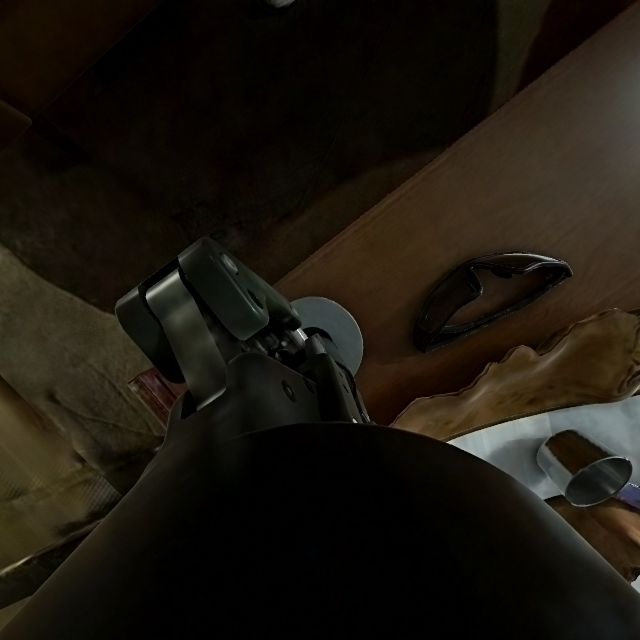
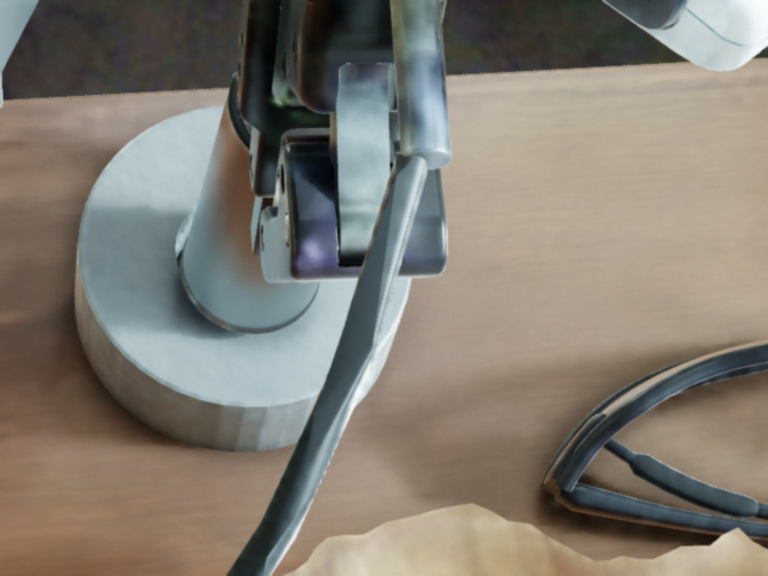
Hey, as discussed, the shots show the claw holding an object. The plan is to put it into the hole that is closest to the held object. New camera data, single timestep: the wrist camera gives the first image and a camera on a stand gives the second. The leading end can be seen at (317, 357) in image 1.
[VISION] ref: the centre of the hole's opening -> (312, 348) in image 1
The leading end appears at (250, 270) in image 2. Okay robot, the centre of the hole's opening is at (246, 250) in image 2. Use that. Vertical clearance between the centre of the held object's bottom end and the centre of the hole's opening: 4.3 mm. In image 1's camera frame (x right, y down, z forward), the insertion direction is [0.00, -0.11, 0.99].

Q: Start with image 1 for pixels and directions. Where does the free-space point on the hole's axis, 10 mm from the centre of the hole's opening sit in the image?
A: (312, 351)
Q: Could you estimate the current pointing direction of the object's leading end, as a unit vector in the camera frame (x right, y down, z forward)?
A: [-0.05, -0.08, 1.00]
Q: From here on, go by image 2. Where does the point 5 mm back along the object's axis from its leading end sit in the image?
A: (253, 261)
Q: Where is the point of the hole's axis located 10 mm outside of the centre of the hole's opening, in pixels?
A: (250, 232)
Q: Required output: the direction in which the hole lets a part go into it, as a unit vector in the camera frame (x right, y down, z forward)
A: [-0.13, 0.42, 0.90]
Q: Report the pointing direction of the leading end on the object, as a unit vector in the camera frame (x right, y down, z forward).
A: [-0.19, 0.42, 0.89]
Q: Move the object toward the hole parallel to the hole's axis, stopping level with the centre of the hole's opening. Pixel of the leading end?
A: (248, 278)
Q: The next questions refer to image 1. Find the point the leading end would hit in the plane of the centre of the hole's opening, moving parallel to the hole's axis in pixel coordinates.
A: (317, 355)
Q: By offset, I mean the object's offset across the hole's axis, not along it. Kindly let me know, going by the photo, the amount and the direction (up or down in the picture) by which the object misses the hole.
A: Down, 6 mm
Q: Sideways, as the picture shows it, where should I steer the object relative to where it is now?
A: Further left
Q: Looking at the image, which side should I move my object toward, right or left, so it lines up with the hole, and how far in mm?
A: Left, 4 mm
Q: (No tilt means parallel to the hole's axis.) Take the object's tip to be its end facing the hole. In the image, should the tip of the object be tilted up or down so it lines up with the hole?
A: up
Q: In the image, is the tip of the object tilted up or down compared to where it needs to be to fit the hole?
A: down
